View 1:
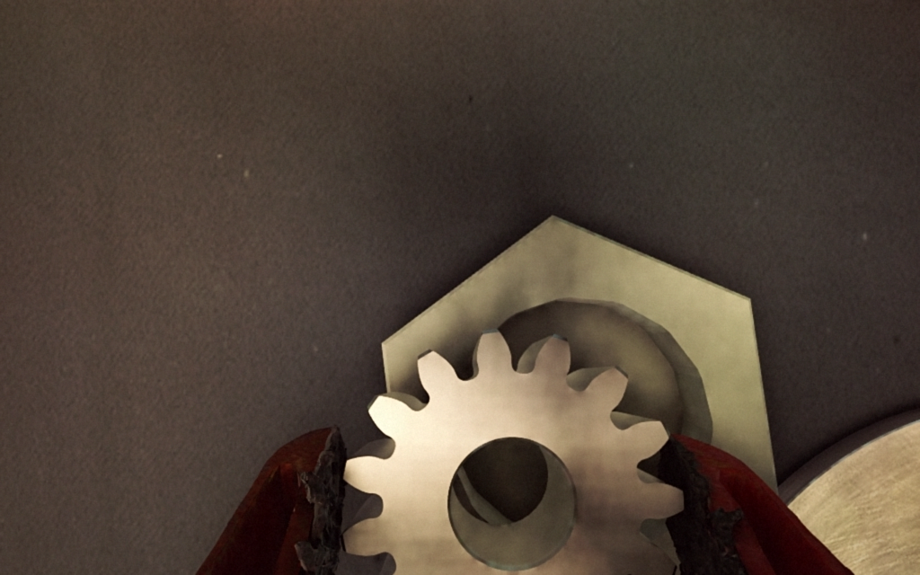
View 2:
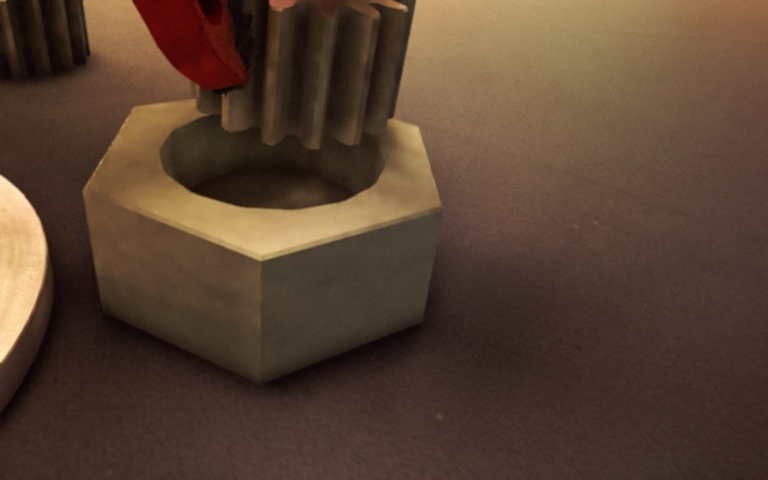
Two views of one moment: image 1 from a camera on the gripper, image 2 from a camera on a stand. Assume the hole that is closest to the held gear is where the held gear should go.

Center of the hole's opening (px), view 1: (580, 428)
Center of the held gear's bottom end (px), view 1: (499, 474)
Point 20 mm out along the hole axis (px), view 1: (605, 450)
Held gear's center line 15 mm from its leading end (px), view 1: (506, 489)
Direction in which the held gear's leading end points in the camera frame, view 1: [-0.01, 0.13, 0.99]
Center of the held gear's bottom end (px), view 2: (294, 100)
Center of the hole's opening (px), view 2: (275, 152)
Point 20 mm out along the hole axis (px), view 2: (277, 52)
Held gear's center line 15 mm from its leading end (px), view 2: (301, 30)
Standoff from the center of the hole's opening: 5.2 mm
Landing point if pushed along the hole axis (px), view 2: (294, 122)
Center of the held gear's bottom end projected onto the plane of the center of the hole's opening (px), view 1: (497, 467)
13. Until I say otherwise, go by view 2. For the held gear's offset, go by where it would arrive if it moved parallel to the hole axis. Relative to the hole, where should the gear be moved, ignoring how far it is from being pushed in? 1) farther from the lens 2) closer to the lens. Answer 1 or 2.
2
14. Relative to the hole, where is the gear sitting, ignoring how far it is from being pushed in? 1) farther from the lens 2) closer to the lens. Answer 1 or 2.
1
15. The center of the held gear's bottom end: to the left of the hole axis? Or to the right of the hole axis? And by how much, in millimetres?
3.7 mm right
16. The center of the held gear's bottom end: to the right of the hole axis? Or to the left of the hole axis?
Right
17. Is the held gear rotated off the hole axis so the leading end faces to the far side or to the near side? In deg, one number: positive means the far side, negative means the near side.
3
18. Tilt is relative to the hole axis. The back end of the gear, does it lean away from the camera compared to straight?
No
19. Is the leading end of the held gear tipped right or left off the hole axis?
Left
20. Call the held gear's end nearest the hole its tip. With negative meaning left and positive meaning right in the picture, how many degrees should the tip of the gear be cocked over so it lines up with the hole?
3°
